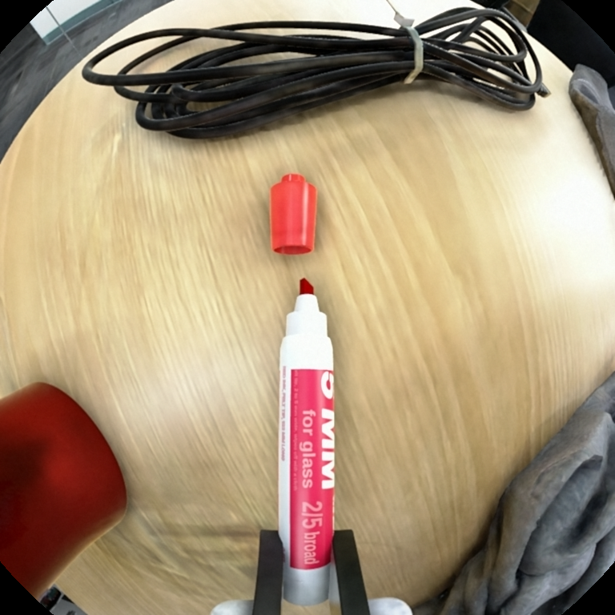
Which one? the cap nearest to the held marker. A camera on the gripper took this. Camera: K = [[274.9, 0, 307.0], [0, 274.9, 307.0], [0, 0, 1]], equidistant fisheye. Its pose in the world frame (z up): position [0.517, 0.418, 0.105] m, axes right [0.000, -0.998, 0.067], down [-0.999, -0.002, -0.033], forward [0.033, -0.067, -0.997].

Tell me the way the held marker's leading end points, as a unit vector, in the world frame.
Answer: [0.96, -0.02, -0.29]

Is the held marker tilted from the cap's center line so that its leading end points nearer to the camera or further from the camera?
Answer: Further

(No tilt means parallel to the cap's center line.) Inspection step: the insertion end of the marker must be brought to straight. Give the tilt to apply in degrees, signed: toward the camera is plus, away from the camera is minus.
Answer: 16°

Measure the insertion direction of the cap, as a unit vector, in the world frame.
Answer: [1.00, 0.00, 0.00]

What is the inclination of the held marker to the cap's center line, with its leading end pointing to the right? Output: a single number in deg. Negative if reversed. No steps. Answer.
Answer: 1

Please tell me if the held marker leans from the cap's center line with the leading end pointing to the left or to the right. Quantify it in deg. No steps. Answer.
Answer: Right, 1°

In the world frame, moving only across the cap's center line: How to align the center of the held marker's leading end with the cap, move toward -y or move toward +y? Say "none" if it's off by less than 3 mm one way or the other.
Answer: +y
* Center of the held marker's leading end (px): (304, 279)
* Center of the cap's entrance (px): (292, 250)
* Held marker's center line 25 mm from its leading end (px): (304, 352)
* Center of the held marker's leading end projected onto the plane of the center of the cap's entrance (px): (304, 248)
